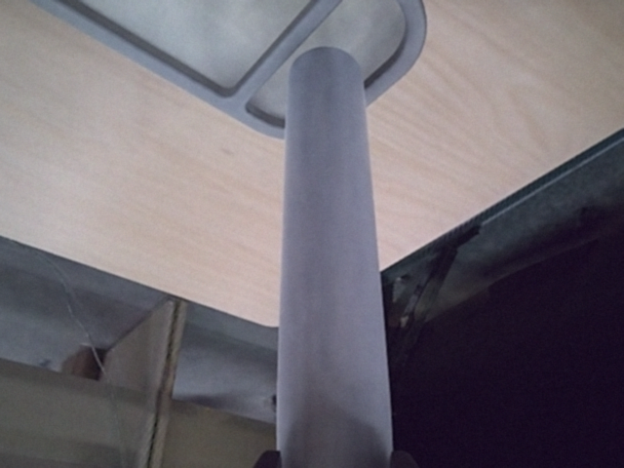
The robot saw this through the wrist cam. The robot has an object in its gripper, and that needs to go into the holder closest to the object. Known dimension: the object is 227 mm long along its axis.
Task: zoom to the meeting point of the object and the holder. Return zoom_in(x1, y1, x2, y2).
zoom_in(210, 0, 580, 370)
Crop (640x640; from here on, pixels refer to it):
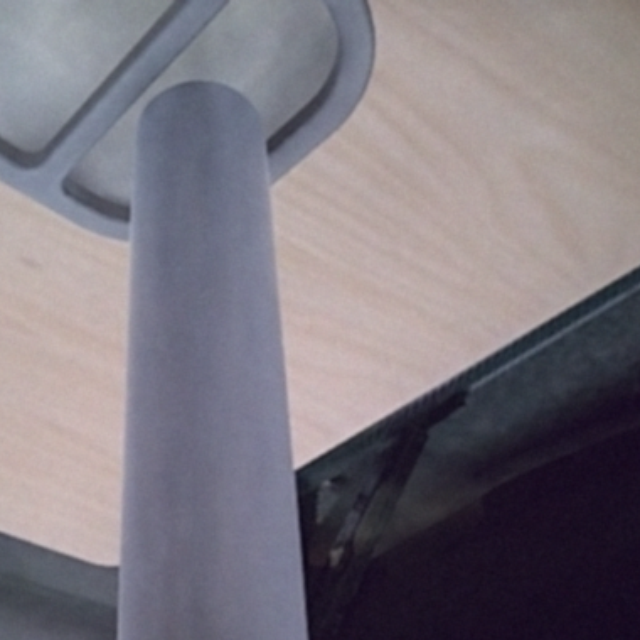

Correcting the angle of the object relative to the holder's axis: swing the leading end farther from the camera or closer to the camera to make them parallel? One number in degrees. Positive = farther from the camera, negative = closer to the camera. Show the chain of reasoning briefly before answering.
If it were straight, the object would be seen about 39° from end-on
It's seen about 38° from end-on
Its back end leans 39 - 38 = 1° closer to the camera, so its leading end points farther from the camera
=> -1

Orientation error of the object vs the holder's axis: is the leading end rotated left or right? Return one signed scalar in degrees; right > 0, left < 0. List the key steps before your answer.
Leading end at (199, 131)
50 mm back along its center line: (204, 331)
If it were straight, that would be at (197, 334)
The difference has a component of 6.6 px right
At about 6.24 px/mm, that's 6.6 / 6.24 = 1.1 mm
Its back end leans asin(1.1 / 50) = 1° that way, so its leading end points left
=> -1

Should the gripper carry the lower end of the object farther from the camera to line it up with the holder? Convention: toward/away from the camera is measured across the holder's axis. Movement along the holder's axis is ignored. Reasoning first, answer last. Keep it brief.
Leading end at (199, 131), holder at (208, 126)
Gap along the axis ≈ 3.9 mm
Pushed straight in, it lands at (199, 118)
Its miss has a component of 8.1 px closer to the camera
Scale that way ≈ 4.23 px/mm
Offset = 8.1 / 4.23 = 1.9 mm
=> Yes
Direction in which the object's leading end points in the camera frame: [0.00, -0.80, 0.59]
